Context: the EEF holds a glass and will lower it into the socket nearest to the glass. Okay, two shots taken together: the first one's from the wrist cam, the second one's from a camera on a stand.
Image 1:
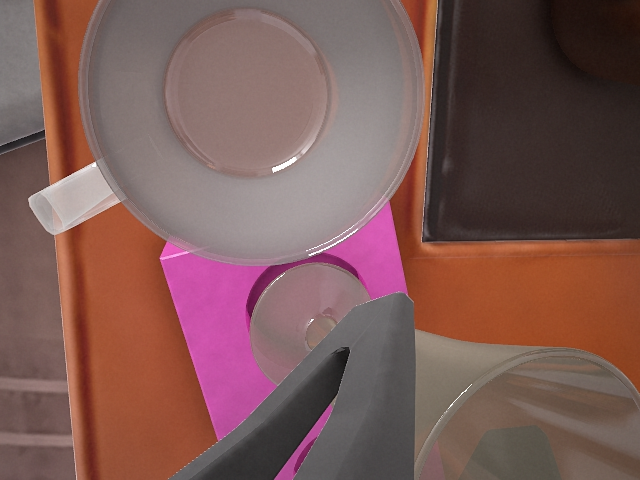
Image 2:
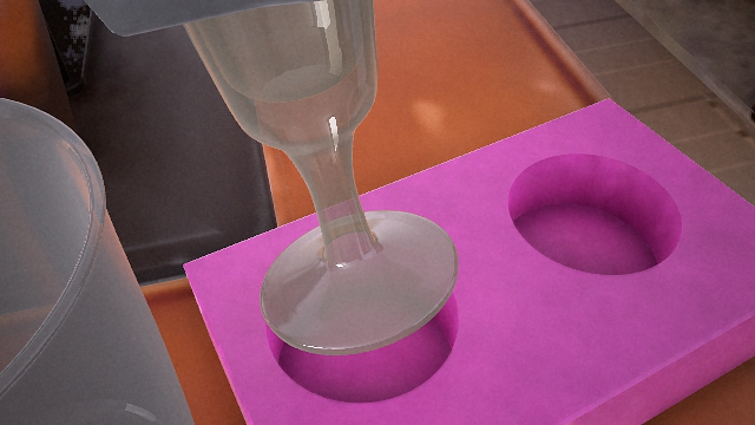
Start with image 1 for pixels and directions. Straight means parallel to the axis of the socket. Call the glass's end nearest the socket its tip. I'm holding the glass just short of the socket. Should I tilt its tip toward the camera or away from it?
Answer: Toward the camera.
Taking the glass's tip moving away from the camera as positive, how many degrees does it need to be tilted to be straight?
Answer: -4°
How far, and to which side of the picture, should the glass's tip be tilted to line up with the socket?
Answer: 15° to the right
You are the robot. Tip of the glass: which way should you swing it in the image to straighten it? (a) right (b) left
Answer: a
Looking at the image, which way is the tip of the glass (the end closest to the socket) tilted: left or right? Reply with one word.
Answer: left
